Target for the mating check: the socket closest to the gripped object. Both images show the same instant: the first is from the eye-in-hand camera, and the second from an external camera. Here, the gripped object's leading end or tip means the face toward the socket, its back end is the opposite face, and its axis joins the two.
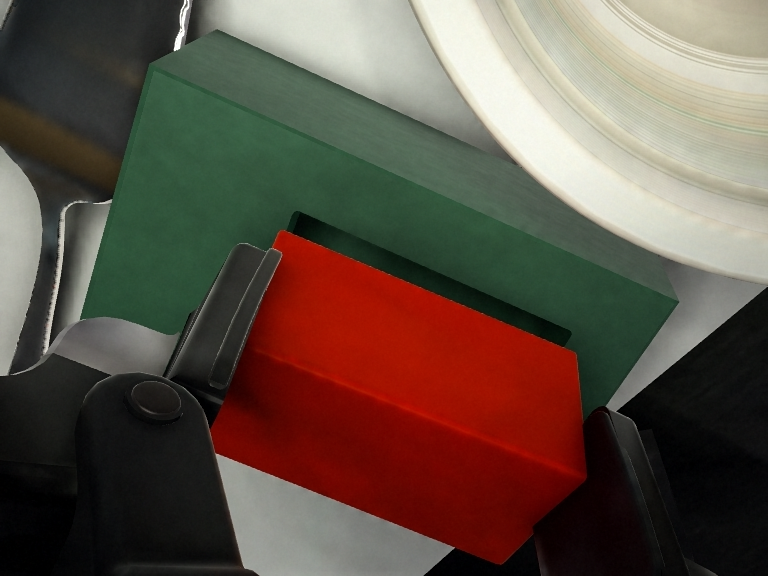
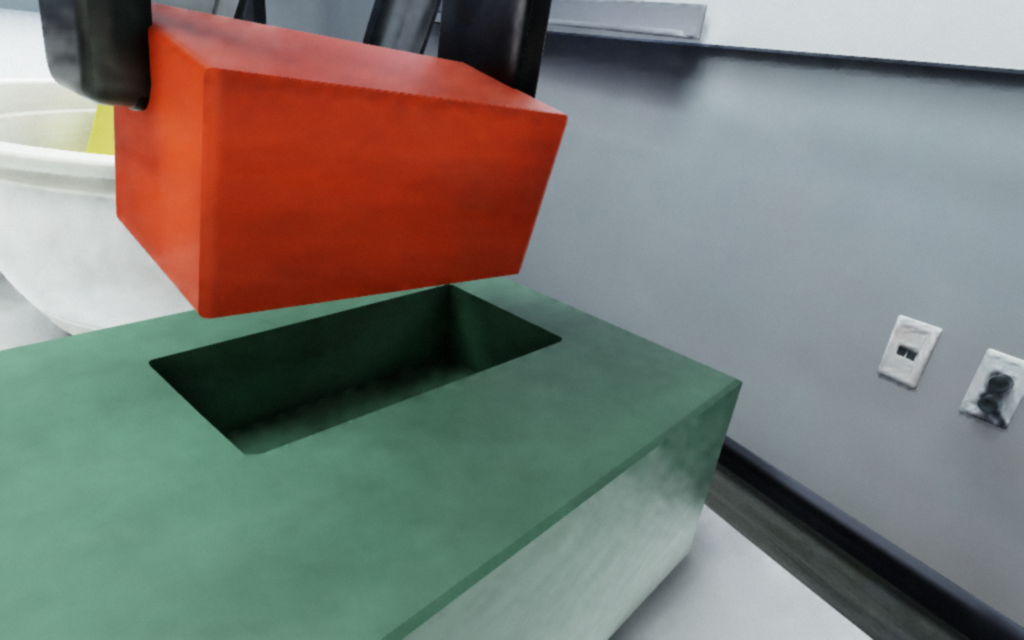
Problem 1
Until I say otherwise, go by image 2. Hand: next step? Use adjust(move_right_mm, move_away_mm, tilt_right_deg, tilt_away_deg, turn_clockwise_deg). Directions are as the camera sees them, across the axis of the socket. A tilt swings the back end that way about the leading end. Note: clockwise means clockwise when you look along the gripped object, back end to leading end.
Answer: adjust(5.8, -5.0, -9, 8, -1)
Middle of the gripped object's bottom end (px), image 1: (401, 342)
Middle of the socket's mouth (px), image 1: (403, 335)
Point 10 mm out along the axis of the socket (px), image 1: (398, 360)
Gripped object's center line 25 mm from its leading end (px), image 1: (382, 446)
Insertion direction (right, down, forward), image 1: [0.12, -0.45, 0.89]
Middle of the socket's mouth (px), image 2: (380, 349)
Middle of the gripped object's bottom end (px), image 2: (345, 251)
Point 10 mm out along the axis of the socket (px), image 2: (381, 294)
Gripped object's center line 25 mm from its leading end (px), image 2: (373, 98)
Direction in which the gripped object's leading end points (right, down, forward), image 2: [-0.30, 0.83, 0.48]
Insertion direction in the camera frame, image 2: [-0.11, 0.90, 0.41]
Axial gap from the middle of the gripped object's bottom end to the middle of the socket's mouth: 0.0155 m
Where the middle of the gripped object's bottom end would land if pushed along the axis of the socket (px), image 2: (345, 335)
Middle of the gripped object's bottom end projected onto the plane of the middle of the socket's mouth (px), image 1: (409, 303)
